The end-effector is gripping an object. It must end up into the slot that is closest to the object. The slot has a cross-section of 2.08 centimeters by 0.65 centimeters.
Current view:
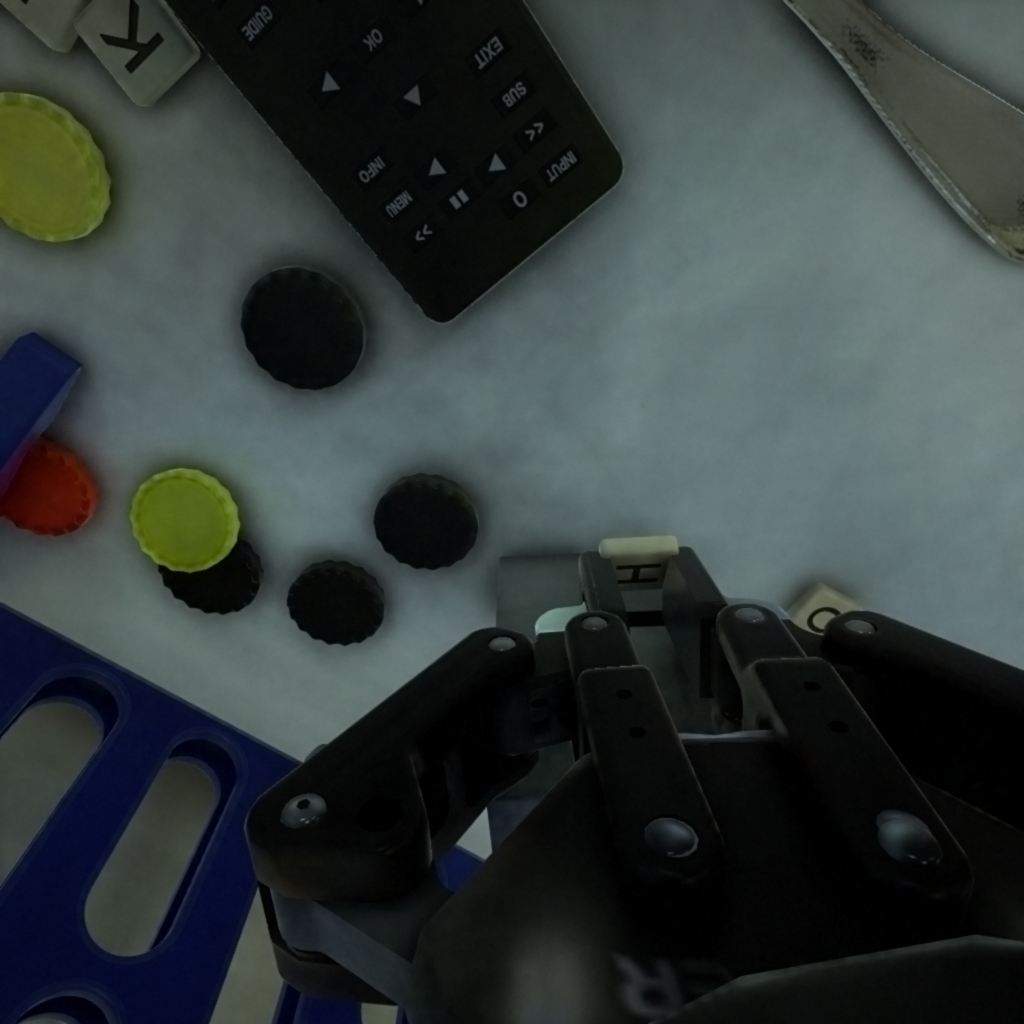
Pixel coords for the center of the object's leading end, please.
[632, 584]
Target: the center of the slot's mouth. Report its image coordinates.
[631, 619]
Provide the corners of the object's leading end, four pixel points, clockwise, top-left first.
[595, 578], [665, 574], [669, 590], [597, 594]
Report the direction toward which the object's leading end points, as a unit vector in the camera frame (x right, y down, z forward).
[0.04, 0.60, 0.80]
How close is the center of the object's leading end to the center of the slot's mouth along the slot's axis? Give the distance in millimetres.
12.0 mm
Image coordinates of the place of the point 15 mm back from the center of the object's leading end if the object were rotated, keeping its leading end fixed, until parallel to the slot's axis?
[633, 537]
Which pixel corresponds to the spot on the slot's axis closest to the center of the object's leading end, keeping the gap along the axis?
[633, 584]
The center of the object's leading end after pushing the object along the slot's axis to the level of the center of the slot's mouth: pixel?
[630, 619]
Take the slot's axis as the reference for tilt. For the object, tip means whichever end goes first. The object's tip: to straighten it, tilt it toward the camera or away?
Toward, by 24°.
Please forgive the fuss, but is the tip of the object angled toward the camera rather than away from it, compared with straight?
No
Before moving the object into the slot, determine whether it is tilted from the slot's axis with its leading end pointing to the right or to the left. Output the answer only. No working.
Left
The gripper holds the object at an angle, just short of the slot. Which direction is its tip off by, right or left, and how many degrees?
Left, 5 degrees
